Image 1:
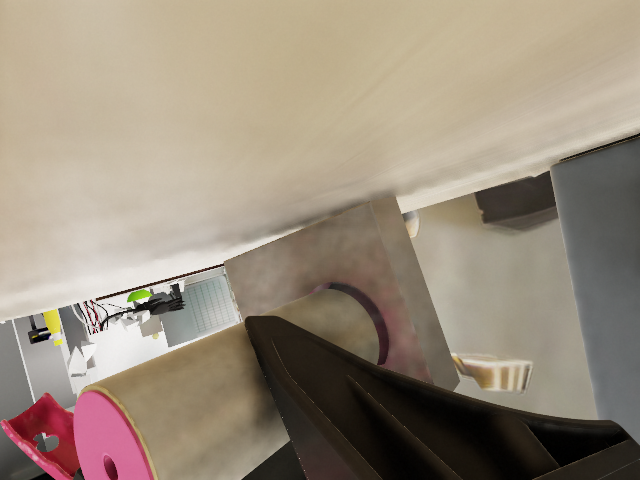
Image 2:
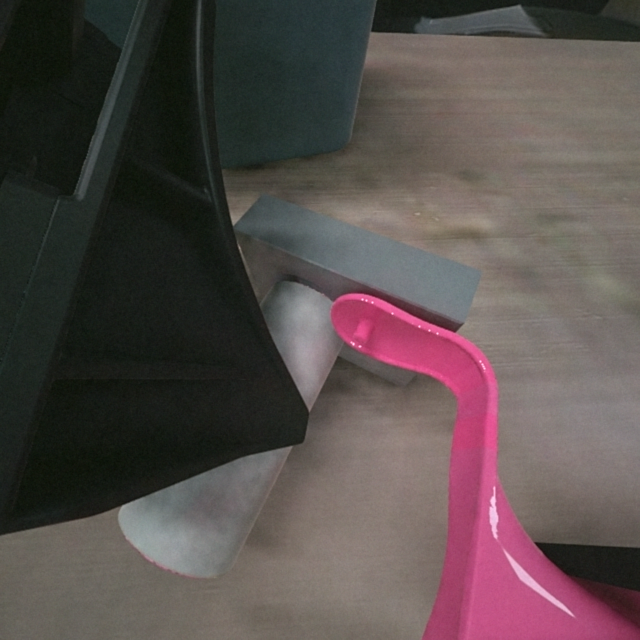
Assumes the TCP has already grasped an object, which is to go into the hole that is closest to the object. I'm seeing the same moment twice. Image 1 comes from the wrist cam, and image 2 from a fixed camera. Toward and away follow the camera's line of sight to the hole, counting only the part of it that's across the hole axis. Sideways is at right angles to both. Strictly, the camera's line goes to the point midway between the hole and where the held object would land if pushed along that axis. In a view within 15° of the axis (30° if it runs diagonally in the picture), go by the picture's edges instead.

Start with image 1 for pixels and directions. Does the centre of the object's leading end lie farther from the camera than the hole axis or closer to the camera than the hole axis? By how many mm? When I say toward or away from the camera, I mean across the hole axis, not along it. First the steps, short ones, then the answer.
Image 1: leading end at (337, 336), hole at (341, 332)
Image 2: leading end at (311, 309), hole at (309, 306)
Let g be the gap along the axis, d the offset away from image 1's camera, and s the offset downward in image 1
s ≈ 0.4 mm
In image 1 it looks 2.4 mm out along the axis: 0.63 g + 0.78 d = 2.4
In image 2 it looks 0.6 mm out along the axis: 0.91 g - 0.24 d - 0.33 s = 0.6
Solving: g = 1.3 mm, d = 2.0 mm
Answer: 2.0 mm farther
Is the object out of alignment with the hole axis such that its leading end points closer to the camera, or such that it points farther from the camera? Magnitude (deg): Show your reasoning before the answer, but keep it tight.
If it were straight, the object would be seen about 40° from end-on
It's seen about 41° from end-on
Its back end leans 41 - 40 = 1° farther from the camera, so its leading end points closer to the camera
Answer: 1 degree closer
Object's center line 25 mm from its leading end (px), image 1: (301, 357)
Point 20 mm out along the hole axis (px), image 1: (315, 349)
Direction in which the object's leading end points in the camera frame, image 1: [0.60, -0.15, 0.78]
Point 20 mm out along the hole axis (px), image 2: (288, 339)
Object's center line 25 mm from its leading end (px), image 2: (285, 352)
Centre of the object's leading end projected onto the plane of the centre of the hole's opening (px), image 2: (312, 306)
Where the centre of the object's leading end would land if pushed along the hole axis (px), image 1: (339, 335)
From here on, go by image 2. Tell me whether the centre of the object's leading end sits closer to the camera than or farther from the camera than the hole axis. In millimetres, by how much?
1.5 mm closer
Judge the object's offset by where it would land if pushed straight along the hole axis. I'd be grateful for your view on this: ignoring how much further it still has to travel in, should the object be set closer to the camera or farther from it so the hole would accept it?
farther
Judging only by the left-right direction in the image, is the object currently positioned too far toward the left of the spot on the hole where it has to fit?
No
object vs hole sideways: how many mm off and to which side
1.4 mm, right
